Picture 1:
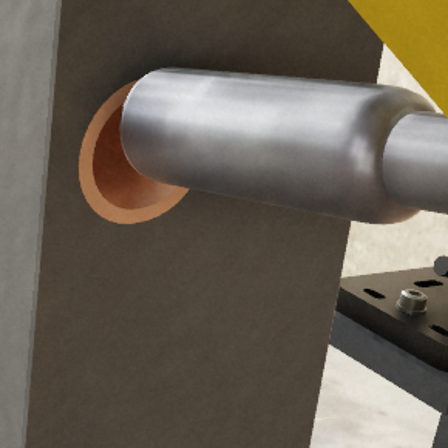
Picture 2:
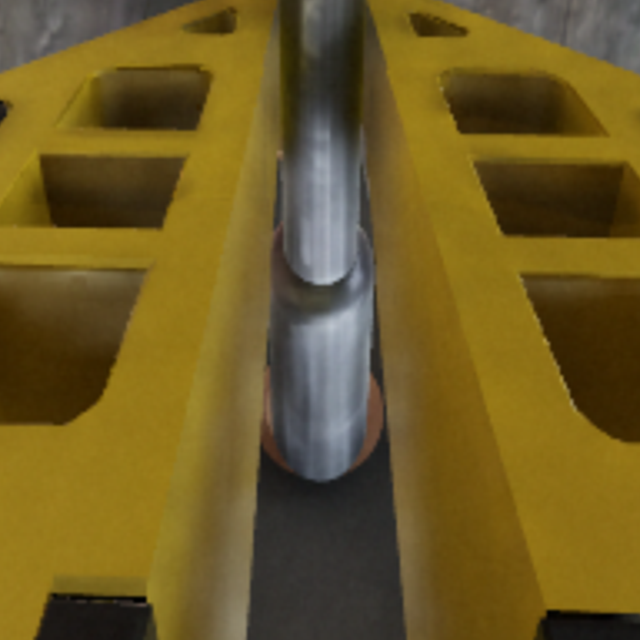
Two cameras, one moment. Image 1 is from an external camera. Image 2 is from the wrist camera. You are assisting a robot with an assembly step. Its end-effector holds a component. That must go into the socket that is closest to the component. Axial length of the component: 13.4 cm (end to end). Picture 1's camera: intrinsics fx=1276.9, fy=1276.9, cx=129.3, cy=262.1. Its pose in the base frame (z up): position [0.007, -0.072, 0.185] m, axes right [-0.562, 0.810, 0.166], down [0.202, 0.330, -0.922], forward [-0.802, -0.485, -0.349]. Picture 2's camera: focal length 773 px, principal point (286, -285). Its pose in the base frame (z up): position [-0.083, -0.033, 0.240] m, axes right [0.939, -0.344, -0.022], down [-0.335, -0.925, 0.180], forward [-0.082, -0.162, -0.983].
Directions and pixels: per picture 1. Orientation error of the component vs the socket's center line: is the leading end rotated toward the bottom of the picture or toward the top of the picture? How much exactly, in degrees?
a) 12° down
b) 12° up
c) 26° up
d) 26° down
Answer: a
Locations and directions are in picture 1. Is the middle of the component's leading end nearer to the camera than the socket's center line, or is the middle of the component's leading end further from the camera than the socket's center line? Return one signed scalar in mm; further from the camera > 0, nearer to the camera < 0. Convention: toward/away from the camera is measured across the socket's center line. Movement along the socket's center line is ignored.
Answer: -1.7
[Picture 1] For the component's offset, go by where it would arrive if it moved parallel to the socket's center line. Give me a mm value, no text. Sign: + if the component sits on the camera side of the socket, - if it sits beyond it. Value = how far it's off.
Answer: 1.7
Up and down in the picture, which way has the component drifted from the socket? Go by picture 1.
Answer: Up
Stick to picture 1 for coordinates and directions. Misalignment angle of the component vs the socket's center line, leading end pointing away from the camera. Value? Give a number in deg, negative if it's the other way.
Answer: 4
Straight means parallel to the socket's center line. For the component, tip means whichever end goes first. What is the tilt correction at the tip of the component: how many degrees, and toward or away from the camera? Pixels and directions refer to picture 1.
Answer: 4° toward the camera
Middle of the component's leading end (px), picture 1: (161, 124)
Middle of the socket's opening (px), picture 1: (146, 151)
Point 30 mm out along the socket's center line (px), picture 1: (311, 240)
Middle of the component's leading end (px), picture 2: (319, 423)
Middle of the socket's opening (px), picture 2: (318, 406)
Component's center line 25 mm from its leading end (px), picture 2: (316, 317)
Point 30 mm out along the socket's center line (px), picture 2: (317, 235)
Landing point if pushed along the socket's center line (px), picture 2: (319, 435)
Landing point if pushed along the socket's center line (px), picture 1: (151, 119)
